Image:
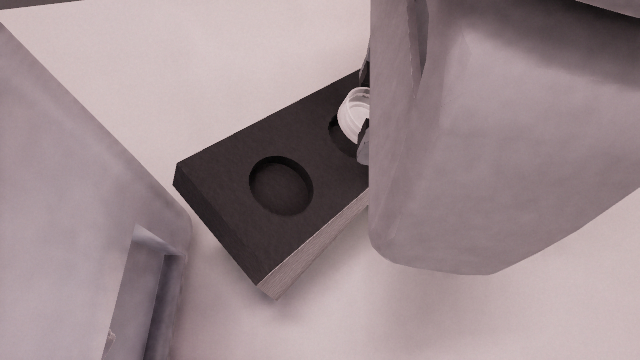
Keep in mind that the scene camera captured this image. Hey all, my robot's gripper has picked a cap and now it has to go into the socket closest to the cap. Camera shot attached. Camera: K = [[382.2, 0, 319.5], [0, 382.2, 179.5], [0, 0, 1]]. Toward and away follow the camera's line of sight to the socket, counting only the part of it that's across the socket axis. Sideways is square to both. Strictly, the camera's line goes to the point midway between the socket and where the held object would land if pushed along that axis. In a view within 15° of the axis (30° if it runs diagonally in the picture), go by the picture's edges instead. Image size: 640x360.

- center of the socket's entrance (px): [354, 135]
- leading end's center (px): [362, 124]
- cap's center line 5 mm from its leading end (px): [367, 119]
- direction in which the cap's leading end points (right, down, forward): [-0.41, 0.46, 0.79]
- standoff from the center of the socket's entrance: 12.7 mm
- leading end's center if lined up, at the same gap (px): [364, 122]
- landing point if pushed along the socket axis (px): [351, 137]

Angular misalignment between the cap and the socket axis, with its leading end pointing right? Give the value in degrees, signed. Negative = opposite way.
-1

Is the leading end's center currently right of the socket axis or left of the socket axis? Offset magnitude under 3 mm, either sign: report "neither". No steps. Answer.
neither
